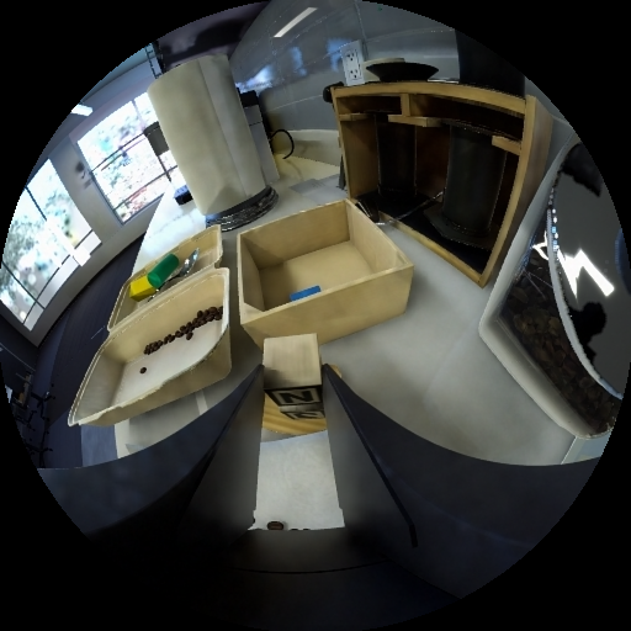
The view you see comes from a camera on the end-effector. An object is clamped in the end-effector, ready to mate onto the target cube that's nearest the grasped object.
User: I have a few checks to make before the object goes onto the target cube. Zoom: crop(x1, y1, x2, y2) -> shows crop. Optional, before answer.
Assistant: crop(270, 320, 400, 450)
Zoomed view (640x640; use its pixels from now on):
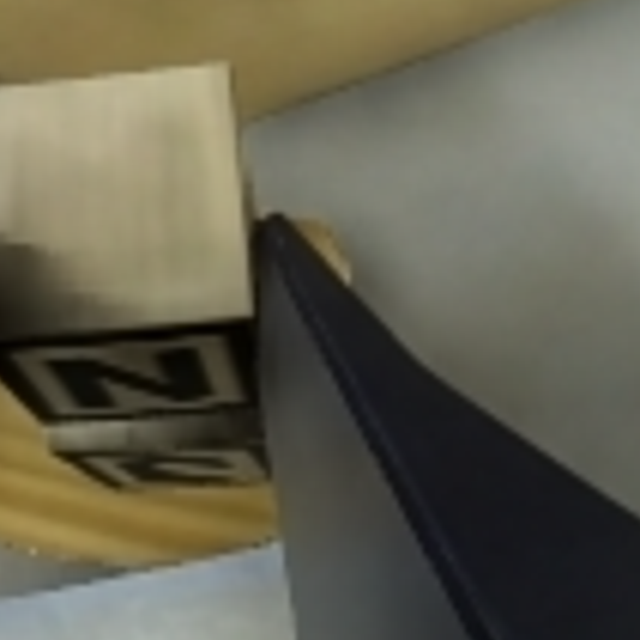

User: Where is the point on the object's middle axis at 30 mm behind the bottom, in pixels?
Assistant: [105, 197]

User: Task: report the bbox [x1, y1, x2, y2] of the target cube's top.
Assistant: [42, 225, 269, 453]

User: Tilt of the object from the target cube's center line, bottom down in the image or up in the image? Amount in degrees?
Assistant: down, 3.5 deg

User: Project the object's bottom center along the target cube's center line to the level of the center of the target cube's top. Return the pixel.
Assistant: [160, 320]

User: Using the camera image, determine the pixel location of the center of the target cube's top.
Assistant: [151, 339]

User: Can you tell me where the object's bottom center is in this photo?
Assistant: [150, 307]

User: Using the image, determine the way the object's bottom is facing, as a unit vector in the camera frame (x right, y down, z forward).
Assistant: [0.09, 0.63, 0.77]

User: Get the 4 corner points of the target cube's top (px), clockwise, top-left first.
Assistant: [48, 245], [258, 225], [269, 441], [42, 453]

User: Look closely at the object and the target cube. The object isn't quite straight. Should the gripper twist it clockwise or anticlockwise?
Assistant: clockwise

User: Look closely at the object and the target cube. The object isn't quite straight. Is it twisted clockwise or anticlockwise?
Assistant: anticlockwise

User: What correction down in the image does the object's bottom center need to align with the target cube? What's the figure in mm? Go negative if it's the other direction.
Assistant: 3

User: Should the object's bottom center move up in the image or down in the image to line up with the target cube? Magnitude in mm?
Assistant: down, 3 mm

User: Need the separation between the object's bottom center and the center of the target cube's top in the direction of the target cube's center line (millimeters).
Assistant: 5 mm
